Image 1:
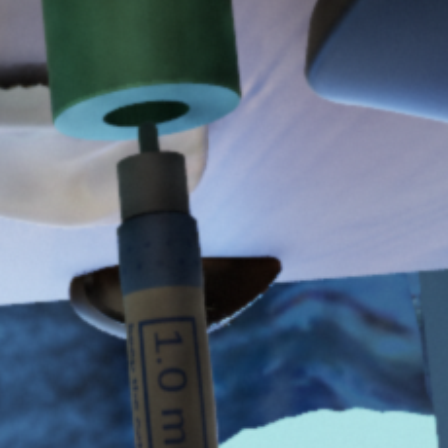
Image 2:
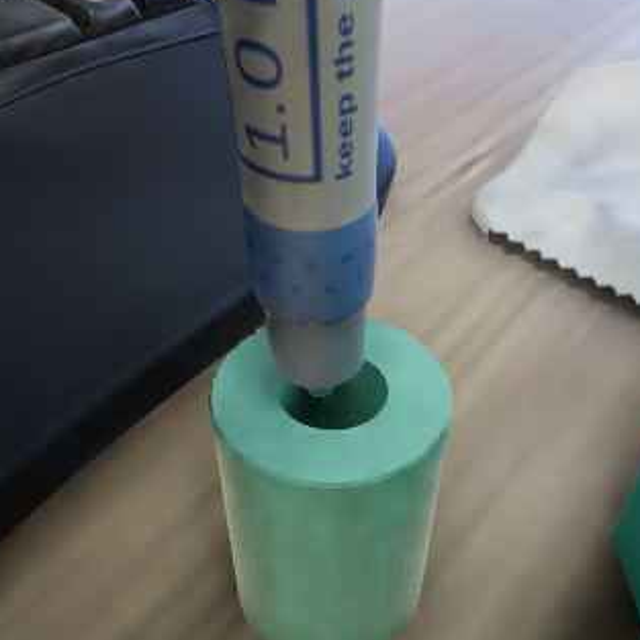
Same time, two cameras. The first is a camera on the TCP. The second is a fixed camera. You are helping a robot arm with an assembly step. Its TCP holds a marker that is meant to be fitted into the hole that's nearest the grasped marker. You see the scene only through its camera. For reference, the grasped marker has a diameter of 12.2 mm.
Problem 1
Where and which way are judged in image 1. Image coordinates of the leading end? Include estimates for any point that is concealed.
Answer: [146, 121]

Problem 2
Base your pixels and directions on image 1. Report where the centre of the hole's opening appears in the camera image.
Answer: [146, 114]

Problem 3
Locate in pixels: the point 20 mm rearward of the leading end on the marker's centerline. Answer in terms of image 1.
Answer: [158, 248]

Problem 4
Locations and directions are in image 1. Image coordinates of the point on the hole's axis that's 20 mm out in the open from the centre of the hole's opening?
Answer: [158, 240]

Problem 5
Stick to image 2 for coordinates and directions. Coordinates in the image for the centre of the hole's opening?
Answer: [332, 388]

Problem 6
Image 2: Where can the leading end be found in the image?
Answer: [320, 392]

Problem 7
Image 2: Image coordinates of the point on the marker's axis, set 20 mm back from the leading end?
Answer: [313, 254]

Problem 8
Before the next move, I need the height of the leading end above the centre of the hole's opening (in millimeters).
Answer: 2.0

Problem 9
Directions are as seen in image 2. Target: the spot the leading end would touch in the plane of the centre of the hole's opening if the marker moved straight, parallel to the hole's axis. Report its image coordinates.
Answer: [320, 405]

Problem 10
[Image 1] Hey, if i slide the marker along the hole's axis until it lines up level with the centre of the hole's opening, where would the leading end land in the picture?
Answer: [145, 108]

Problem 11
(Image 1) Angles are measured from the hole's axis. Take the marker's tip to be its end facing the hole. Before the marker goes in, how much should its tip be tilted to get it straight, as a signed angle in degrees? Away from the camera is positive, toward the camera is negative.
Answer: -4°

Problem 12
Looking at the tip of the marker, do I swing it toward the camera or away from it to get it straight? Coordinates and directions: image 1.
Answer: Toward

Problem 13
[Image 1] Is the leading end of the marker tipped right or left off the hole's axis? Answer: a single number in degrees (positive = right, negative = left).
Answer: 0

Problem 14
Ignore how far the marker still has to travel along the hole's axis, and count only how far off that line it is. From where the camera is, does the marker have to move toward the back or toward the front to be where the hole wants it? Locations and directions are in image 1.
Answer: back

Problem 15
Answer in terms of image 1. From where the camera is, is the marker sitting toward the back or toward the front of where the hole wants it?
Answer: front

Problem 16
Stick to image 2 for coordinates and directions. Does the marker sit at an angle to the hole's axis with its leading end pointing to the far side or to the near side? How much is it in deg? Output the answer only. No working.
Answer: 3° to the far side

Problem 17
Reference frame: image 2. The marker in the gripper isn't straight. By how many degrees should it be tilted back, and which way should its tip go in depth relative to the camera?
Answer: 3°, tip toward the camera
